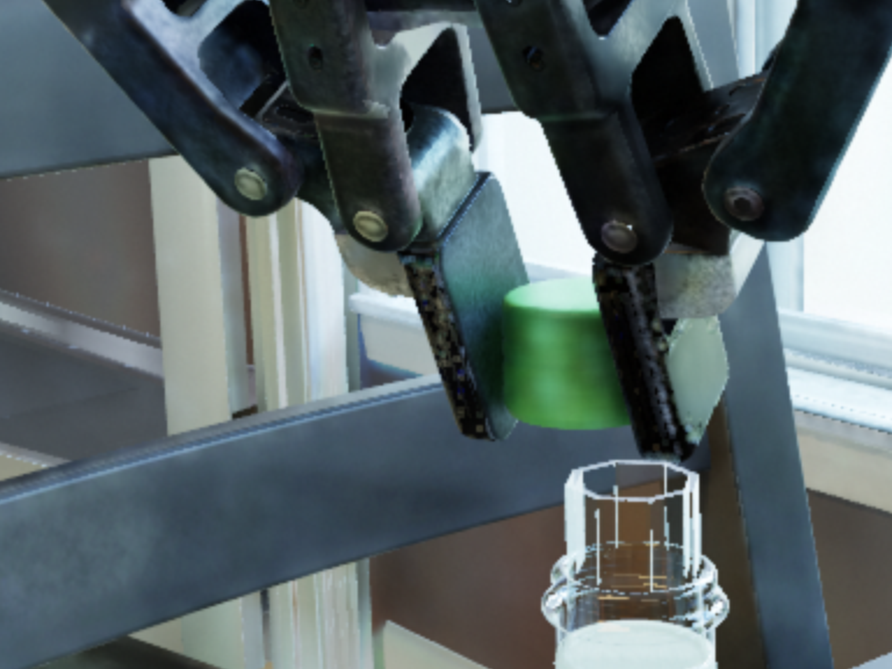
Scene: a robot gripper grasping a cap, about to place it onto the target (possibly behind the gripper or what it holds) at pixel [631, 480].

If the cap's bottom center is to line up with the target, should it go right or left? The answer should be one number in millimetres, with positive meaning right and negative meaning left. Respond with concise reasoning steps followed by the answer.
Bottom at (587, 406), target at (631, 480)
Gap along the axis ≈ 10.2 mm
Pushed straight on, it lands at (589, 470)
Its miss has a component of 42.3 px left
Scale that way ≈ 6.65 px/mm
Offset = 42.3 / 6.65 = 6.4 mm
=> 6.4
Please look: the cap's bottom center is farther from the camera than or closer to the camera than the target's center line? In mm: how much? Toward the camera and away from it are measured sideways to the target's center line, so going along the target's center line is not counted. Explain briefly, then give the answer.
Bottom at (587, 406), target at (631, 480)
Gap along the axis ≈ 10.2 mm
Pushed straight on, it lands at (589, 470)
Its miss has a component of 10.2 px farther from the camera
Scale that way ≈ 2.05 px/mm
Offset = 10.2 / 2.05 = 5.0 mm
=> farther, 5.0 mm
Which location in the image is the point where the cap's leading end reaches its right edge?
(672, 404)
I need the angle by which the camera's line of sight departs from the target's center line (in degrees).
72°
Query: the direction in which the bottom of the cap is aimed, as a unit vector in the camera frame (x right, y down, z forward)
[0.06, 0.97, 0.23]
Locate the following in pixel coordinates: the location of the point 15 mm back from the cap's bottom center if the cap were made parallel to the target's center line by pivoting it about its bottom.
(585, 310)
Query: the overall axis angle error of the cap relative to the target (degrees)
1°
